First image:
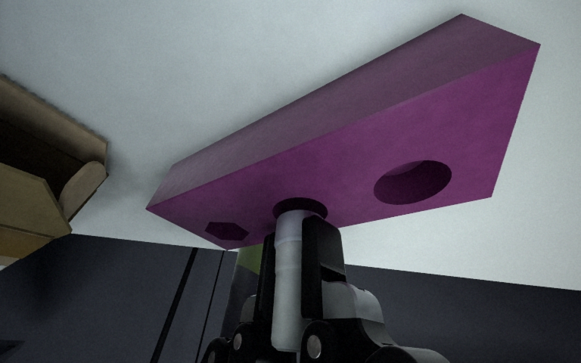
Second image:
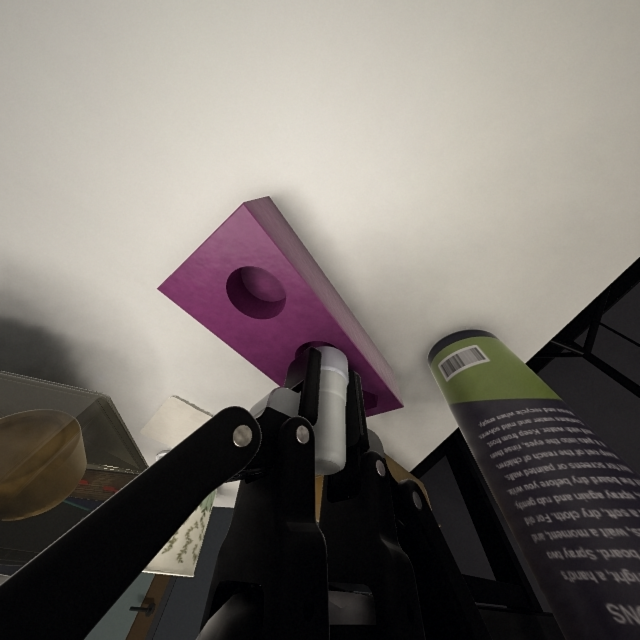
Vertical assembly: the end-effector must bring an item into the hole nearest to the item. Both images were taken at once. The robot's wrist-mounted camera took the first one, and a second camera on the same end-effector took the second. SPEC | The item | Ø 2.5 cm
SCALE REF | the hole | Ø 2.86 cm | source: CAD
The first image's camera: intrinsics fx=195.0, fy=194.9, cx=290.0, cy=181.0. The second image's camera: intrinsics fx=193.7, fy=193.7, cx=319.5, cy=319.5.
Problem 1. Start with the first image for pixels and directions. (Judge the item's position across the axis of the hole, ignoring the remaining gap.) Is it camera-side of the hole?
No.
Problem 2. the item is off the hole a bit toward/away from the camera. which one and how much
away, 5 mm
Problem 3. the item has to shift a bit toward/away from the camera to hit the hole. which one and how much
toward, 5 mm
